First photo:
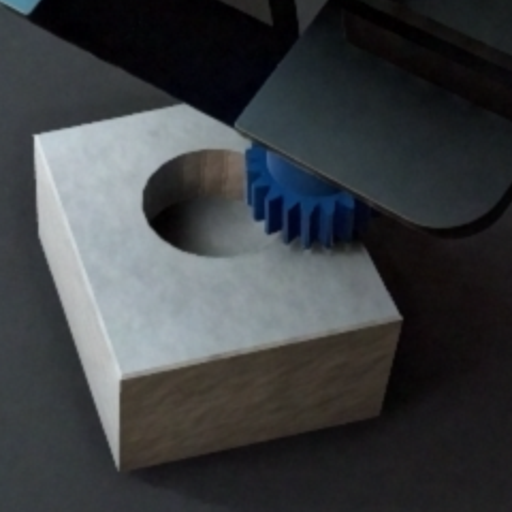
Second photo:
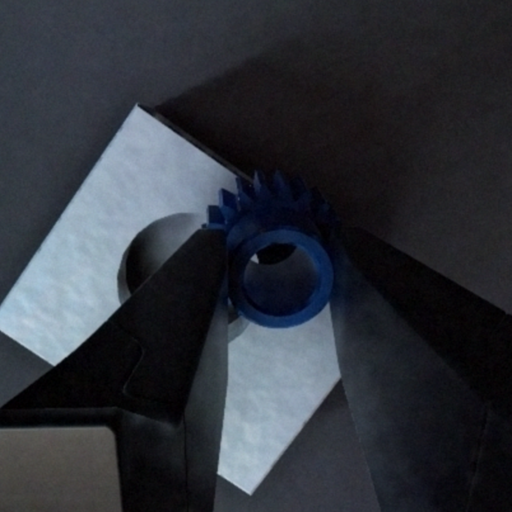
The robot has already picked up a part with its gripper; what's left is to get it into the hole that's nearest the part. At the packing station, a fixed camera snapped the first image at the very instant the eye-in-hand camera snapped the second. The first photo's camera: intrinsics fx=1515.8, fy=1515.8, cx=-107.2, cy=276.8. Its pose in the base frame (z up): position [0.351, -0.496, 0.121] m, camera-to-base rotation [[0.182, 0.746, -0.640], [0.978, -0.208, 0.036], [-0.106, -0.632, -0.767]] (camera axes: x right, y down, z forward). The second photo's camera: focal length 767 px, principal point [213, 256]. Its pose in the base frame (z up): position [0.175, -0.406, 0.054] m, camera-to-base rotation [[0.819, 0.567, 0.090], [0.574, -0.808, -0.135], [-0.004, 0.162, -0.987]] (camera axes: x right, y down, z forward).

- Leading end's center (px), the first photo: [315, 192]
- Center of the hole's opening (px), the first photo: [216, 201]
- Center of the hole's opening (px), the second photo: [189, 284]

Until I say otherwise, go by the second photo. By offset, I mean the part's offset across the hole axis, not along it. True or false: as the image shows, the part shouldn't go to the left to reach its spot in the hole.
False

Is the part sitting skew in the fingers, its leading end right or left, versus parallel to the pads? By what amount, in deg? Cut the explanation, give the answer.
0°
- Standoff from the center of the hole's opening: 3.6 mm
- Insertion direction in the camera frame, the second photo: [0.00, -0.16, 0.99]

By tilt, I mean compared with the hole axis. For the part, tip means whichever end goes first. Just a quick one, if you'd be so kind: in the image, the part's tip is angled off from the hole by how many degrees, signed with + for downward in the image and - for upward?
-10°
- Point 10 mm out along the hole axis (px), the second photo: [187, 297]
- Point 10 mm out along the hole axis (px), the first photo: [219, 161]
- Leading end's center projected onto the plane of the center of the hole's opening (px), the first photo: [312, 206]

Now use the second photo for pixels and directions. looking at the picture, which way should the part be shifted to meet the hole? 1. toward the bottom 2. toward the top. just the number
1
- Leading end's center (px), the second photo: [268, 235]
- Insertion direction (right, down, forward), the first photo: [0.11, 0.63, 0.77]
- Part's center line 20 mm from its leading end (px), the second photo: [279, 278]
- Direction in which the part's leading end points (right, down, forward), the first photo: [0.22, 0.51, 0.83]
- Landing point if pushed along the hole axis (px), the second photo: [267, 232]

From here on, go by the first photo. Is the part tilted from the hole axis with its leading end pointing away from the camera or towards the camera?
Away
